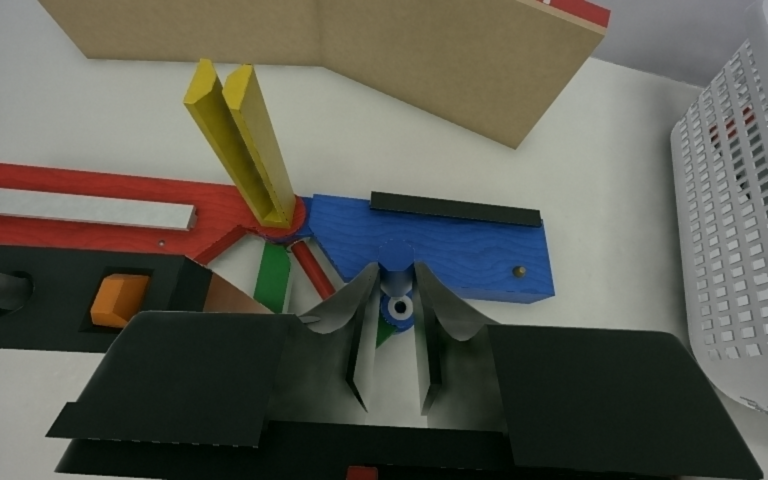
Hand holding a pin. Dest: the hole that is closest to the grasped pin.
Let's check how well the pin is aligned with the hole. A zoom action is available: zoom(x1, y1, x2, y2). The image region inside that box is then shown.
zoom(350, 250, 450, 350)
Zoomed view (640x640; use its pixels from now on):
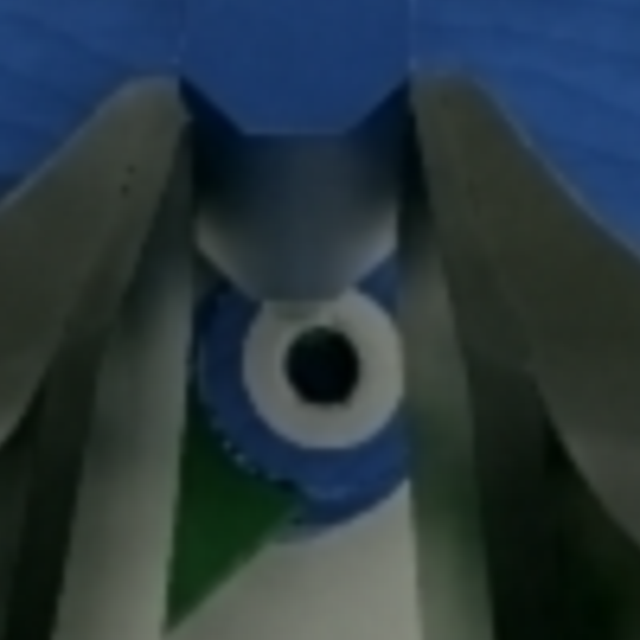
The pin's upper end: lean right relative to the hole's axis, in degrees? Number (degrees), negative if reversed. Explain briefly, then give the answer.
Bottom at [295, 312]
50 mm back along its center line: [295, 48]
If it were straight, that would be at [404, 166]
The difference has a component of 102.6 px left
At about 14.27 px/mm, that's 102.6 / 14.27 = 7.2 mm
Its upper end leans asin(7.2 / 50) = 8° that way, so its bottom points right
Final answer: -8
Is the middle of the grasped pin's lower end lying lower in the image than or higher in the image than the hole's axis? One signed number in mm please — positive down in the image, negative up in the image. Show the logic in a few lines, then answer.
Bottom at [295, 312], hole at [324, 364]
Gap along the axis ≈ 11.5 mm
Pushed straight in, it lands at [277, 336]
Its miss has a component of 27.5 px up in the image
Scale that way ≈ 10.32 px/mm
Offset = 27.5 / 10.32 = 2.7 mm
Final answer: -2.7
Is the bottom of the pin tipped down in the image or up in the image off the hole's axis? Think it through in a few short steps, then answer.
Bottom at [295, 312]
50 mm back along its center line: [295, 48]
If it were straight, that would be at [404, 166]
The difference has a component of 120.3 px up in the image
At about 13.86 px/mm, that's 120.3 / 13.86 = 8.7 mm
Its upper end leans asin(8.7 / 50) = 10° that way, so its bottom points down in the image
Final answer: down
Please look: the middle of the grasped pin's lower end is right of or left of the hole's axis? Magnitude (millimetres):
left, 4.6 mm
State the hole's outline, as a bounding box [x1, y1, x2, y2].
[280, 320, 367, 409]
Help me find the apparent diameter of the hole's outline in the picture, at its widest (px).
90 px
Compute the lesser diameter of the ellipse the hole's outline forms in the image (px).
85 px
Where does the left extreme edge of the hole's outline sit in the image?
[280, 363]
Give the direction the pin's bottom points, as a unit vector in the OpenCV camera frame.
[0.03, 0.54, 0.84]
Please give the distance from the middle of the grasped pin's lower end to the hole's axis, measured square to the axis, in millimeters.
5.3 mm
